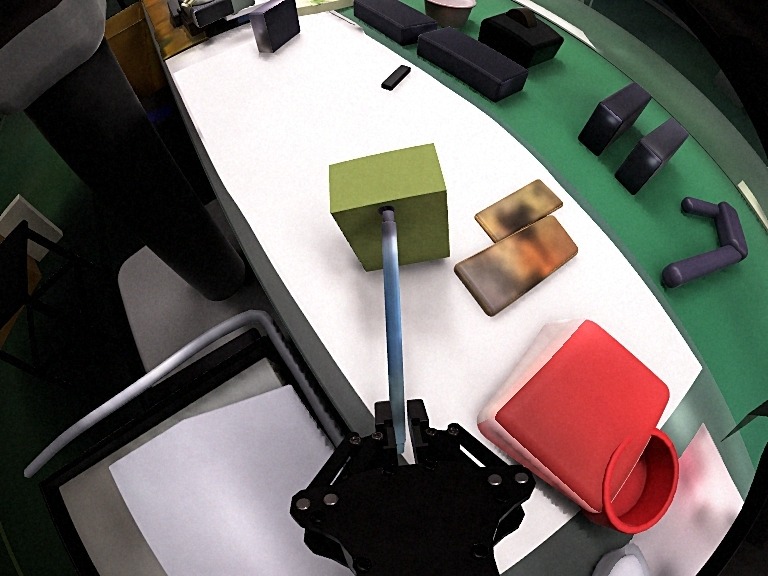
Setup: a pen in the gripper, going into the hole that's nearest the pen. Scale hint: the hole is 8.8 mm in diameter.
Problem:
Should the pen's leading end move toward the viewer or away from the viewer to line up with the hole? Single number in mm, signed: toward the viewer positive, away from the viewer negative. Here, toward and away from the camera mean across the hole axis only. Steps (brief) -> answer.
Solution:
Leading end at (388, 211), hole at (386, 210)
Gap along the axis ≈ 2.9 mm
Pushed straight in, it lands at (387, 207)
Its miss has a component of 2.8 px toward the viewer
Scale that way ≈ 1.04 px/mm
Offset = 2.8 / 1.04 = 2.7 mm
Final answer: -2.7
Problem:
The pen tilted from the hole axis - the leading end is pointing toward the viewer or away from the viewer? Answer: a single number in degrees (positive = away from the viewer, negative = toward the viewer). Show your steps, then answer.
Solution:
If it were straight, the pen would be seen about 56° from end-on
It's seen about 75° from end-on
Its rear end leans 75 - 56 = 19° away from the viewer, so its leading end points toward the viewer
Final answer: -19
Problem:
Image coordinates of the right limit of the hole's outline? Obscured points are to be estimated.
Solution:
(394, 209)
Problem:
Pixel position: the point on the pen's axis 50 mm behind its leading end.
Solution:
(392, 305)
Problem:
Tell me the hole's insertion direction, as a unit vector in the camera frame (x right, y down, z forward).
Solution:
[-0.11, -0.92, 0.37]
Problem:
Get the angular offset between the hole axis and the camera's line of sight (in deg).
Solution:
55°
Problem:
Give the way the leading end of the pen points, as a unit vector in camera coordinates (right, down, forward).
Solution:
[-0.05, -1.00, 0.05]
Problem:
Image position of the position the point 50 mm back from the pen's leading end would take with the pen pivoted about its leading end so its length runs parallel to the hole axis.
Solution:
(399, 298)
